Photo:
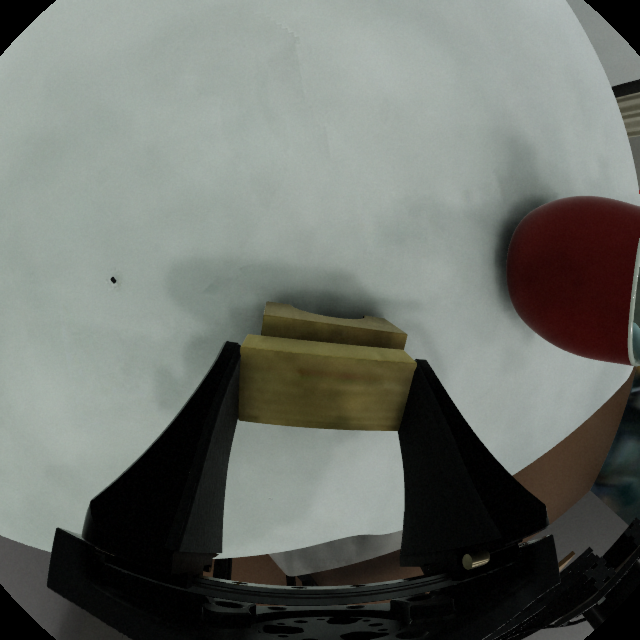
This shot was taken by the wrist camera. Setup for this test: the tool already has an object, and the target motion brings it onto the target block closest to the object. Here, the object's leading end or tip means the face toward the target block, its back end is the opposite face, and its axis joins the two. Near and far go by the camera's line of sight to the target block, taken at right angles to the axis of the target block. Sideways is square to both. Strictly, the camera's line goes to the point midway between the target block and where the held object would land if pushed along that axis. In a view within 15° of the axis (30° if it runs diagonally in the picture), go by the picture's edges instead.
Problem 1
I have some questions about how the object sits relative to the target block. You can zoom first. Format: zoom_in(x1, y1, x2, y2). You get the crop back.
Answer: zoom_in(130, 210, 470, 550)
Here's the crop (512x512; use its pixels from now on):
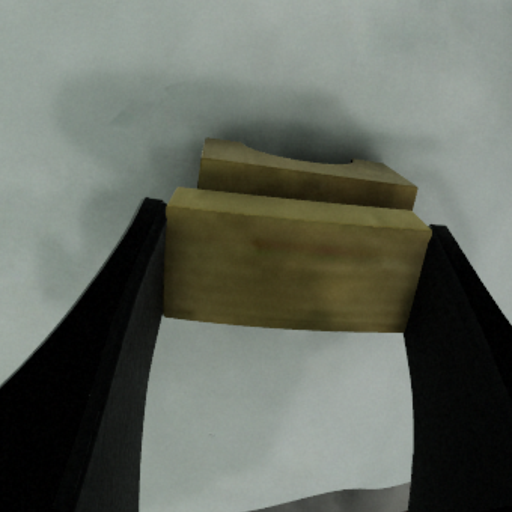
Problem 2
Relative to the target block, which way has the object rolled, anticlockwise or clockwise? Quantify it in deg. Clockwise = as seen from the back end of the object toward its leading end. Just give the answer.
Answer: 3° anticlockwise
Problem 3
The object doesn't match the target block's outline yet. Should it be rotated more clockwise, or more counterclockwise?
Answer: It should be rotated more clockwise.
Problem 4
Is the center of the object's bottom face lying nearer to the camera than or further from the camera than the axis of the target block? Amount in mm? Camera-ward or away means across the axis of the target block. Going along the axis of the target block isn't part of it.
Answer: 2.7 mm further
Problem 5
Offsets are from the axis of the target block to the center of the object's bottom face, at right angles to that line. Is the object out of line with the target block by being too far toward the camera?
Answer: No
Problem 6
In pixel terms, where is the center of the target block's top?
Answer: (306, 225)
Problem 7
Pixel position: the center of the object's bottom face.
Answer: (291, 252)
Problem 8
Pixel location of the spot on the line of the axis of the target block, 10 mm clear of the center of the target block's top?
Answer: (314, 240)
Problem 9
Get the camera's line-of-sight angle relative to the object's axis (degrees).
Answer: 26
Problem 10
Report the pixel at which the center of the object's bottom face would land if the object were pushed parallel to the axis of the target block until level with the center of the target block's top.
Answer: (288, 243)
